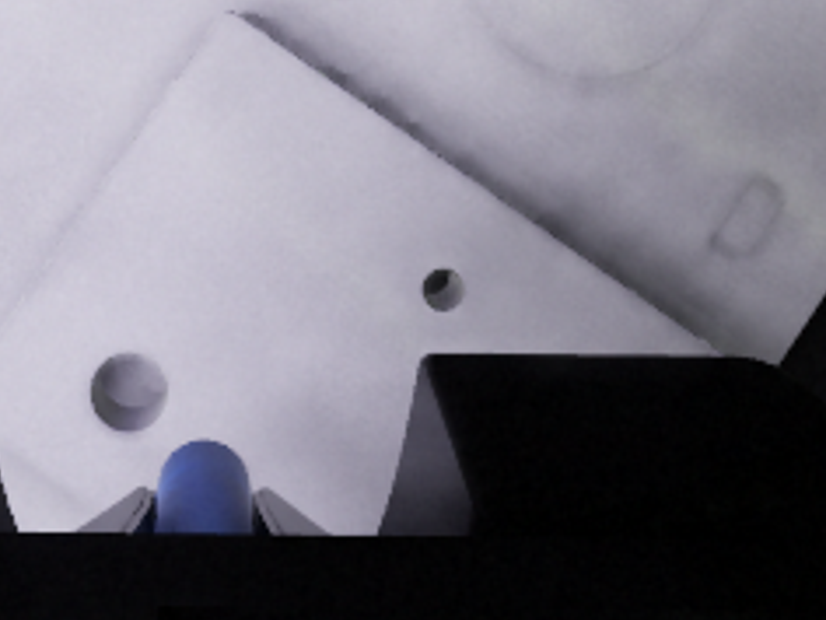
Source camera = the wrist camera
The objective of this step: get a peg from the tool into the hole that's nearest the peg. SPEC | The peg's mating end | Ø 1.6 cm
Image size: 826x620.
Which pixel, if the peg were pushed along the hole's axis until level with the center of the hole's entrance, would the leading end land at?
(208, 387)
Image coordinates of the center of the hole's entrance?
(129, 392)
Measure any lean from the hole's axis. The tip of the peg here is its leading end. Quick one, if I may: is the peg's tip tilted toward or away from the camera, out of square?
Away
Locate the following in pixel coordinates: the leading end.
(204, 487)
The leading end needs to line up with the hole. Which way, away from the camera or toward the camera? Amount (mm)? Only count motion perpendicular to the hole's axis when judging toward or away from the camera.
4 mm away
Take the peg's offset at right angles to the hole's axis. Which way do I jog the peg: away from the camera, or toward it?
away
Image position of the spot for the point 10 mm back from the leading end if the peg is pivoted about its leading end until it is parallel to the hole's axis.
(202, 516)
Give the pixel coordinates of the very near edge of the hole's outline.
(135, 353)
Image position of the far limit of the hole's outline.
(123, 431)
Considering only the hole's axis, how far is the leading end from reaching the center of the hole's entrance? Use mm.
46 mm
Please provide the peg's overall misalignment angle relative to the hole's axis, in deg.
6
